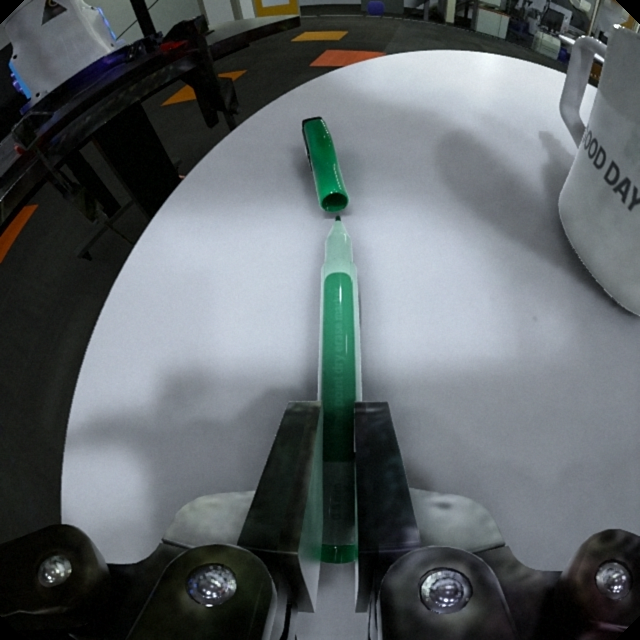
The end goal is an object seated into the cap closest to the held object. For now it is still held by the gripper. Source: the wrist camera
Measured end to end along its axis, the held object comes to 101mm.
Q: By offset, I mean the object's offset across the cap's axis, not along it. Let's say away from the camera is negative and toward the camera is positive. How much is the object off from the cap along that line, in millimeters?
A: -3.0 mm

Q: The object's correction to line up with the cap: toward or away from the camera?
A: Toward

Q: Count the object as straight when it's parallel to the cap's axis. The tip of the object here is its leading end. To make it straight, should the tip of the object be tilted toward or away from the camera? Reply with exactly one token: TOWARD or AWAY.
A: TOWARD

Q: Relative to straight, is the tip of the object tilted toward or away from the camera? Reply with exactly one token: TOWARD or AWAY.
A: AWAY

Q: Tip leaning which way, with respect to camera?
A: Away from the camera.

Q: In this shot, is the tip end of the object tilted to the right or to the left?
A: It's tilted to the right.

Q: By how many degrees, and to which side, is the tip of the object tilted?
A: 9° to the right
